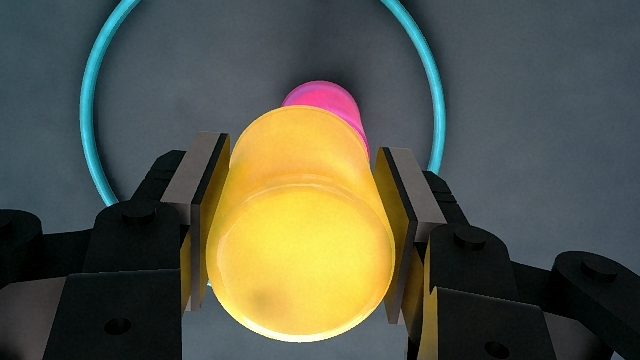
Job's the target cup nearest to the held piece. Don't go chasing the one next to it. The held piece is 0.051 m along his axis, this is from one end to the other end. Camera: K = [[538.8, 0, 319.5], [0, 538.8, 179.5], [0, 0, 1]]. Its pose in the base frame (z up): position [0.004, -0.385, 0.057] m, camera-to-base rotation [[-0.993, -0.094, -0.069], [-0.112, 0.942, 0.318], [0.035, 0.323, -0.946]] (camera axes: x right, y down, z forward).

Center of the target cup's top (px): (325, 160)
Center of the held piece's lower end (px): (299, 174)
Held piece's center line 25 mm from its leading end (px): (300, 209)
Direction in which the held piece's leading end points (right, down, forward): [-0.04, -0.33, 0.94]
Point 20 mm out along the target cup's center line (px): (328, 181)
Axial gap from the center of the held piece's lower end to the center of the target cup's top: 23 mm
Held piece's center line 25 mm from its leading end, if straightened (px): (299, 209)
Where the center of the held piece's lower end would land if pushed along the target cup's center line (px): (299, 150)
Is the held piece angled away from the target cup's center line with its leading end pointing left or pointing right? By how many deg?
0.3° left
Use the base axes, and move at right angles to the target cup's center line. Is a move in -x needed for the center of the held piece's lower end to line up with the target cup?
Yes
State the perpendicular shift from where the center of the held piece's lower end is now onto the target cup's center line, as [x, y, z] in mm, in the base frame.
[-8.1, 2.4, 0.0]
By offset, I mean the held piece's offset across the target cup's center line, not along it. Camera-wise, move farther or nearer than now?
Farther
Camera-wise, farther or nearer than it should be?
Nearer
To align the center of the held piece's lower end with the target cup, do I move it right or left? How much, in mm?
8 mm right
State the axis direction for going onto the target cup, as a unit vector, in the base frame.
[0.00, 0.00, -1.00]
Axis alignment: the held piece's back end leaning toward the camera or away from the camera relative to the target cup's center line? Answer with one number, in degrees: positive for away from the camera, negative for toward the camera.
0.4
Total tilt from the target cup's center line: 0.5°
